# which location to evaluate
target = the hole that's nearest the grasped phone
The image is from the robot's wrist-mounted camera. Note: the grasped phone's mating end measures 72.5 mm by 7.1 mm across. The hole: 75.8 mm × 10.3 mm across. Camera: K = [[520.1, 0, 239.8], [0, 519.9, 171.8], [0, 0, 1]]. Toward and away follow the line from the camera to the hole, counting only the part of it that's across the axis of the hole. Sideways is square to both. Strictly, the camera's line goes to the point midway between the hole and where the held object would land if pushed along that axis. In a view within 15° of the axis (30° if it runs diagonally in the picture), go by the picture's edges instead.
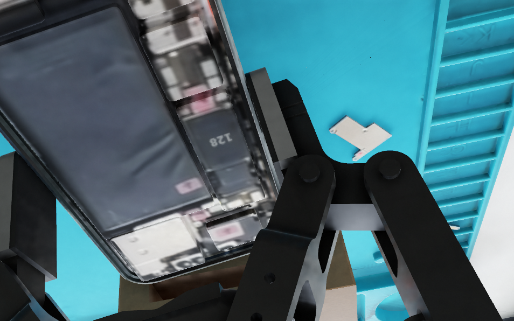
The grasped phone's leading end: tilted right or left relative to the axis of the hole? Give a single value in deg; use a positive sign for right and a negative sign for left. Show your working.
Leading end at [214, 258]
50 mm back along its center line: [172, 185]
If it were straight, that would be at [182, 187]
The difference has a component of 8.2 px left
At about 2.86 px/mm, that's 8.2 / 2.86 = 2.9 mm
Its back end leans asin(2.9 / 50) = 3° that way, so its leading end points right
Answer: 3

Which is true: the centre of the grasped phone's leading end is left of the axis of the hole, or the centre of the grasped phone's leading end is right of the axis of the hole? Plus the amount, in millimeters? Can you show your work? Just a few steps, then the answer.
Leading end at [214, 258], hole at [228, 277]
Gap along the axis ≈ 21.8 mm
Pushed straight in, it lands at [224, 282]
Its miss has a component of 5.4 px left
Scale that way ≈ 2.21 px/mm
Offset = 5.4 / 2.21 = 2.4 mm
Answer: Left, 2.4 mm

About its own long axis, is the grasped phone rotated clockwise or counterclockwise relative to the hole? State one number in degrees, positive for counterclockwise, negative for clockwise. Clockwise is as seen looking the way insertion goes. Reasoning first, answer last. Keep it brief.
Across its leading end, its midline runs from [148, 279] to [281, 237]
Matched to the hole, that would run from [148, 273] to [282, 242]
So it's rolled about 5° counterclockwise
Answer: 5

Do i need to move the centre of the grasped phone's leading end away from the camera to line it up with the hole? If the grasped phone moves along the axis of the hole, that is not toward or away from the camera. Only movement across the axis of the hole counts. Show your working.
Leading end at [214, 258], hole at [228, 277]
Gap along the axis ≈ 21.8 mm
Pushed straight in, it lands at [224, 282]
Its miss has a component of 2.3 px towards the camera
Scale that way ≈ 1.93 px/mm
Offset = 2.3 / 1.93 = 1.2 mm
Answer: Yes

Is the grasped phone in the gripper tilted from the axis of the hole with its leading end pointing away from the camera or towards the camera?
Towards

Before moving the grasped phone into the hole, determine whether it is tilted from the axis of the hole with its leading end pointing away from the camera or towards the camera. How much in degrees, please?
Towards, 4°
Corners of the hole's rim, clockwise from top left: [149, 282], [308, 252], [313, 272], [148, 303]
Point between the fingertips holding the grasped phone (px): [142, 125]
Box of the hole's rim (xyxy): [148, 252, 313, 303]
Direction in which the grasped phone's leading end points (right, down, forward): [0.26, 0.64, 0.72]
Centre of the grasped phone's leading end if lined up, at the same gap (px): [218, 253]
